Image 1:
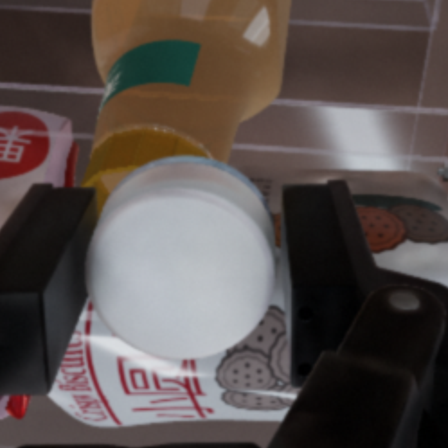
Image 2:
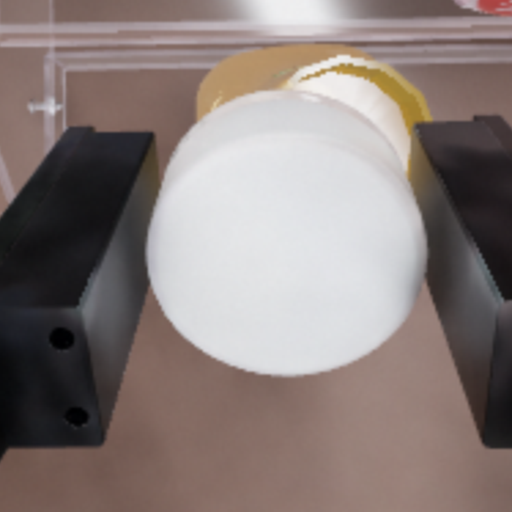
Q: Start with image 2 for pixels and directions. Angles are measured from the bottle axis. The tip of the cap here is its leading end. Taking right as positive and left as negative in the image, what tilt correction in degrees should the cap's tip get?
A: -5°
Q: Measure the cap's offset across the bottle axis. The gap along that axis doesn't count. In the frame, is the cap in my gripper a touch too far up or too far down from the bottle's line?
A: down
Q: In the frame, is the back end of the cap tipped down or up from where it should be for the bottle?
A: down
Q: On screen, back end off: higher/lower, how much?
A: Lower, 24°
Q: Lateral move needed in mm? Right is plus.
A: 13.3 mm
